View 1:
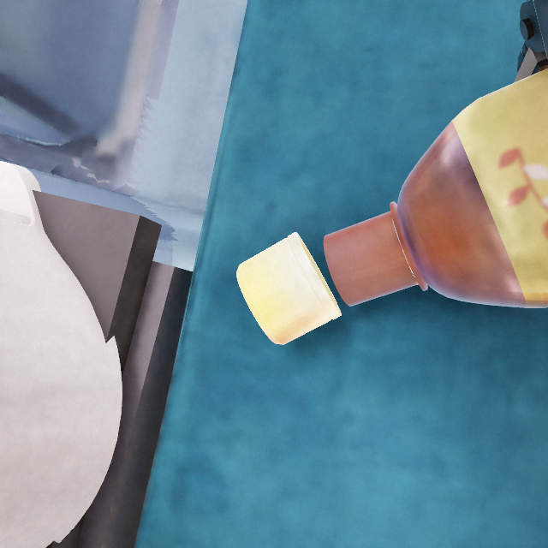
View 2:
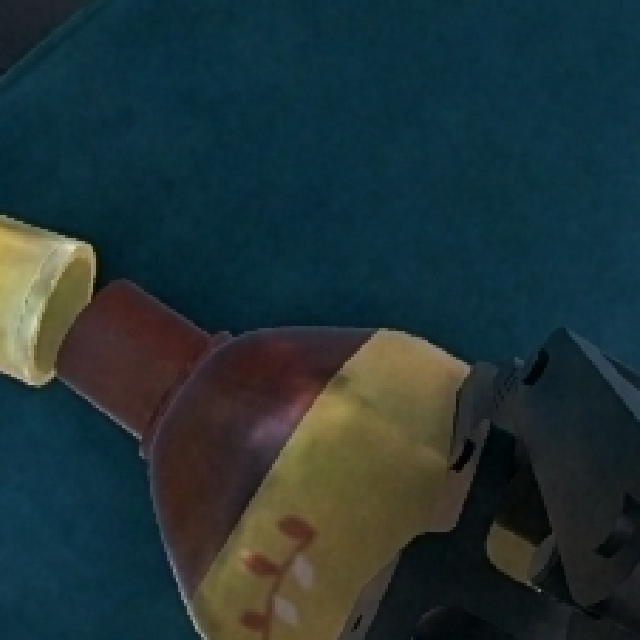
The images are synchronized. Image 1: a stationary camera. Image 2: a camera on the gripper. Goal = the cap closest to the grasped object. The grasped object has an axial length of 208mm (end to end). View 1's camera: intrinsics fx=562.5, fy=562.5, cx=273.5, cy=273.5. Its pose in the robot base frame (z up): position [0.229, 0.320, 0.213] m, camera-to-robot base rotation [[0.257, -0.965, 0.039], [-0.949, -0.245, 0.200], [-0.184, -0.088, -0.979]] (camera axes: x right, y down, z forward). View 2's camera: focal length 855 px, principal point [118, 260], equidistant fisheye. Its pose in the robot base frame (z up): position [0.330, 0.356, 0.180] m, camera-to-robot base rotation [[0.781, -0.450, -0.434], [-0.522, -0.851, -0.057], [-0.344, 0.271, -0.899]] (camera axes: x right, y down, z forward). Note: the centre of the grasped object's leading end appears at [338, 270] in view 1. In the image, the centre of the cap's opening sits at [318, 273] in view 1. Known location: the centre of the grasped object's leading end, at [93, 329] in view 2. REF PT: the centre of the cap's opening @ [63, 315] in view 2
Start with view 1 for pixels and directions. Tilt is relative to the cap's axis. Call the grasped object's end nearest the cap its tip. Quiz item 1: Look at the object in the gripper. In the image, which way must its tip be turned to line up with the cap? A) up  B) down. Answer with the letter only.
B
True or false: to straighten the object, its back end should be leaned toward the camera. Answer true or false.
false
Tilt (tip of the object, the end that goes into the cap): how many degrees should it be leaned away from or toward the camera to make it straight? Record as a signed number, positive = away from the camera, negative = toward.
-12°
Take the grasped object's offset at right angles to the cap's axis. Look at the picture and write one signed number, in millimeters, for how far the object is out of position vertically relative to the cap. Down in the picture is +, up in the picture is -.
+2 mm
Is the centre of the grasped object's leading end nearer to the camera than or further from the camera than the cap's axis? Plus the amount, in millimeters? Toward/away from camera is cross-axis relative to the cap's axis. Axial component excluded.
3 mm further
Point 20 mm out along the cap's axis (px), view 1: [373, 243]
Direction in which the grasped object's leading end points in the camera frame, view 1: [-0.88, 0.34, 0.33]
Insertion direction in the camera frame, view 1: [-0.87, 0.48, 0.12]
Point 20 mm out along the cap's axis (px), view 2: [154, 348]
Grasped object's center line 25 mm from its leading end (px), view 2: [191, 396]
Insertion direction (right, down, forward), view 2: [-0.92, -0.31, 0.25]
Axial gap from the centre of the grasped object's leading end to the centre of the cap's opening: 6 mm
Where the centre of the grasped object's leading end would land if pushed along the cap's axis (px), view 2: [67, 319]
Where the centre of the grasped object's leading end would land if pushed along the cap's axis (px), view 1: [322, 279]
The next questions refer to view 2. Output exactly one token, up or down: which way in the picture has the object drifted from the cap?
down
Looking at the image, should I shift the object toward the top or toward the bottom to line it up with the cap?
Shift it toward the top of the image.
